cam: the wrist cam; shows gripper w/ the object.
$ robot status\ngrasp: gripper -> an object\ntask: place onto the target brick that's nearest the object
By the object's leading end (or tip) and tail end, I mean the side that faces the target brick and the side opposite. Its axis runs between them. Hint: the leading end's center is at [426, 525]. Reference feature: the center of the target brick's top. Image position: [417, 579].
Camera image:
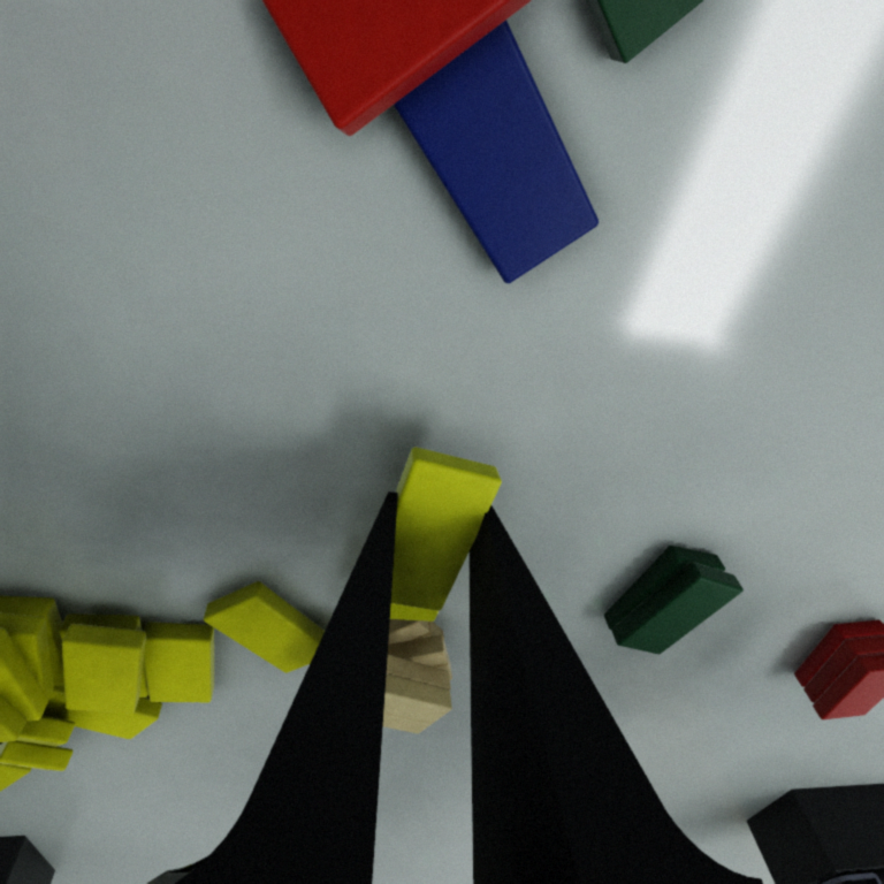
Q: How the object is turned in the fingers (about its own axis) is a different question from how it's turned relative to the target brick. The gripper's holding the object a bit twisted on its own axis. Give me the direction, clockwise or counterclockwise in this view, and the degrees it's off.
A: Clockwise, 6°

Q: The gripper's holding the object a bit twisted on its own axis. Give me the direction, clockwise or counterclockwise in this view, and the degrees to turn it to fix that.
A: Counterclockwise, 6°

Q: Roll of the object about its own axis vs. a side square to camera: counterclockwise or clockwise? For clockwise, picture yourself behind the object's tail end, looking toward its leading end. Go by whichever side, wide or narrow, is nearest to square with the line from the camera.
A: Clockwise

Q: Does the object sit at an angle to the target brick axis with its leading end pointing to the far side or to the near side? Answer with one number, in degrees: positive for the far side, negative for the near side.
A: 10

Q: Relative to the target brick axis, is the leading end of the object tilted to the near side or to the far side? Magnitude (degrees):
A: Far side, 10°

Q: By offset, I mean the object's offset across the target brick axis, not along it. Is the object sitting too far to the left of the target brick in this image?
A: No

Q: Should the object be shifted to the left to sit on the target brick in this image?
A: Yes

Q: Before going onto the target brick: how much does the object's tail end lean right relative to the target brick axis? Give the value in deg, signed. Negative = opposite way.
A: 2

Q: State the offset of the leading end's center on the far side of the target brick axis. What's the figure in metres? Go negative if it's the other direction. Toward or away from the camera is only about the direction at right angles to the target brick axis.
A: -0.029

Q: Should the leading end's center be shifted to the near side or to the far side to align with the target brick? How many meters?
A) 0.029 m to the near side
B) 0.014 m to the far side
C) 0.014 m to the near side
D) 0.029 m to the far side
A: D

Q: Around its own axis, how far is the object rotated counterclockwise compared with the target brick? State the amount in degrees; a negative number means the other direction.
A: -6

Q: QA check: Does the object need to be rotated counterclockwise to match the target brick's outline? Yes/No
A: Yes
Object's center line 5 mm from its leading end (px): [428, 538]
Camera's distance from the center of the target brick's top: 16.3 cm
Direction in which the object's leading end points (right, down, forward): [-0.13, -0.49, 0.86]
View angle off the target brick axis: 53°
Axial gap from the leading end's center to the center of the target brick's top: 0.006 m
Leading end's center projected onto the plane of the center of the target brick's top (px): [424, 508]
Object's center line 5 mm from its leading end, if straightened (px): [428, 540]
